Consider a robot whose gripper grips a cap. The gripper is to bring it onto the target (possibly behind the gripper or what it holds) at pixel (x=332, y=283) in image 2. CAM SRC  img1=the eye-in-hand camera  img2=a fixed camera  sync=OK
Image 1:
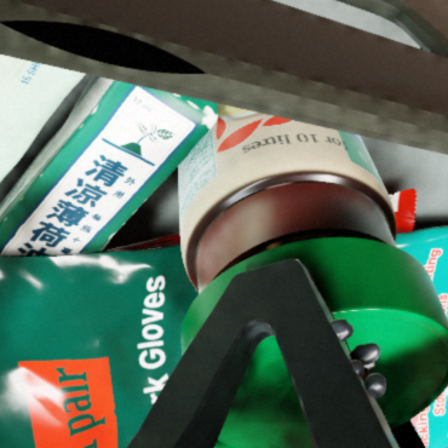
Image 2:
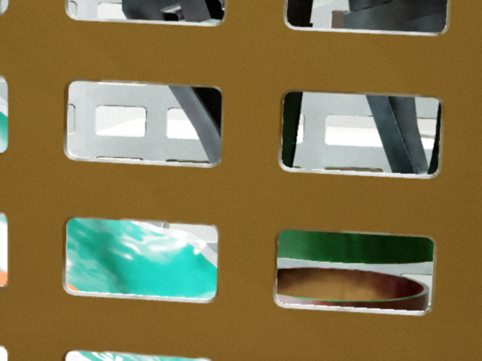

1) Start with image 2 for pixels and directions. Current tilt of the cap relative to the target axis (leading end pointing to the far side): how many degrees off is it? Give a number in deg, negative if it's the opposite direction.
-1
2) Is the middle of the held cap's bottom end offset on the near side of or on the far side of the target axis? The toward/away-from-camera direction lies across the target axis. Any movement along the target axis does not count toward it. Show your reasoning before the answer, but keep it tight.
Image 2: leading end at (343, 248), target at (332, 283)
Image 1: leading end at (314, 327), target at (308, 304)
Let g be the gap along the axis, d the offset away from image 2's camera, and s the offset to the right in image 2
s ≈ 3.1 mm
In image 2 it looks 10.7 mm out along the axis: 0.98 g + 0.17 d = 10.7
In image 1 it looks 0.0 mm across the axis (right is positive): -0.89 d + 0.46 s = 0.0
Solving: g = 10.6 mm, d = 1.6 mm
Final answer: Far side
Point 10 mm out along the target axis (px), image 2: (333, 250)
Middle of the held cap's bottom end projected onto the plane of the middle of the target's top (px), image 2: (342, 282)
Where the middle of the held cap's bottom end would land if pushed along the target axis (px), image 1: (307, 297)
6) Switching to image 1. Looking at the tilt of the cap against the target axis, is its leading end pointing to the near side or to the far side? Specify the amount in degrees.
0°
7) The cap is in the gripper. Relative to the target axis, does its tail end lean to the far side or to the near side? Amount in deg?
0°
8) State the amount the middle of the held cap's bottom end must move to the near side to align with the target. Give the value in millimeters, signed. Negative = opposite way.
-3.5
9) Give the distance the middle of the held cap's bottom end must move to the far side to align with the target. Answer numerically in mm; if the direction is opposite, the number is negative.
3.5
